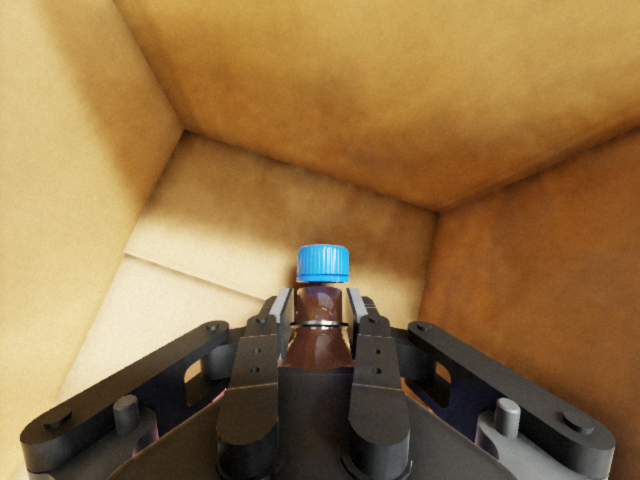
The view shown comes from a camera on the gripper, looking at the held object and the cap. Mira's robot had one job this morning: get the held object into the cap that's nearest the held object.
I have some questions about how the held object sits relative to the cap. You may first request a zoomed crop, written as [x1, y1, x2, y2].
[270, 270, 410, 410]
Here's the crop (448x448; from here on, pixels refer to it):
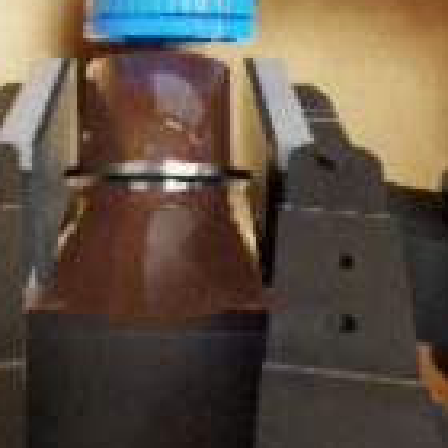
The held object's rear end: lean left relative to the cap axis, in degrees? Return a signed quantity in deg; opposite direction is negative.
0
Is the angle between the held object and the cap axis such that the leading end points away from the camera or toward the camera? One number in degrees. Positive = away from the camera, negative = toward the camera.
12
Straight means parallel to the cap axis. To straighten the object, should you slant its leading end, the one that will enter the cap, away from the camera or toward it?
toward
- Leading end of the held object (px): (159, 68)
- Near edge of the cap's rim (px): (169, 35)
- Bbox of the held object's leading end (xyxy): [88, 51, 229, 82]
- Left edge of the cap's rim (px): (96, 37)
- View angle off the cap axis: 88°
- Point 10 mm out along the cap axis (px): (168, 96)
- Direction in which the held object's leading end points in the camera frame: [0.01, -0.92, 0.40]
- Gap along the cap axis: 5.2 mm
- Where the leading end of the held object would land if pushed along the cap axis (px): (159, 38)
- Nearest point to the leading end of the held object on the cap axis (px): (168, 68)
